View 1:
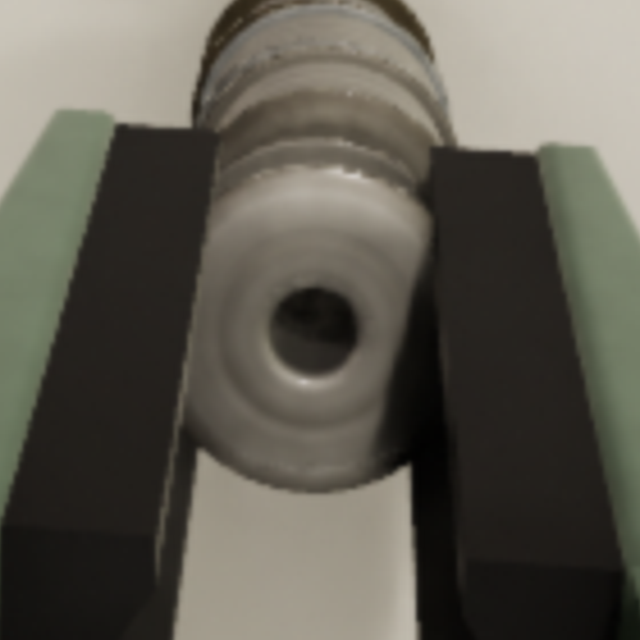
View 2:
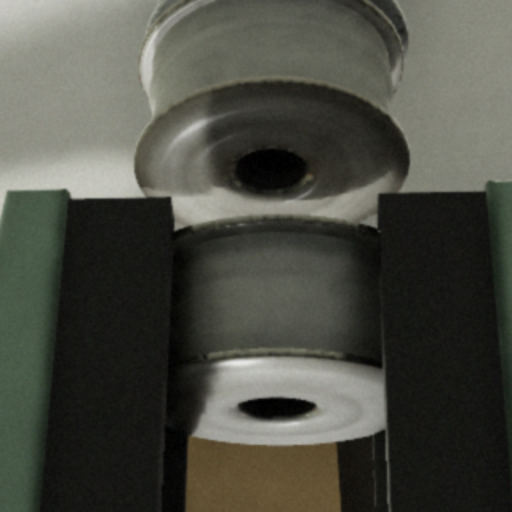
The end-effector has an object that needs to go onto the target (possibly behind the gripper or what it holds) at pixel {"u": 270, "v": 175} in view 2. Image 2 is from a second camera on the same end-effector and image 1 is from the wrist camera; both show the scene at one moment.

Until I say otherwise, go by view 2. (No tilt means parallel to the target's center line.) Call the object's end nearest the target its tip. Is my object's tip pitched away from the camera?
No.
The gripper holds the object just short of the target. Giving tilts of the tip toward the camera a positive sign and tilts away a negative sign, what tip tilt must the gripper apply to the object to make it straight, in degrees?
-10°
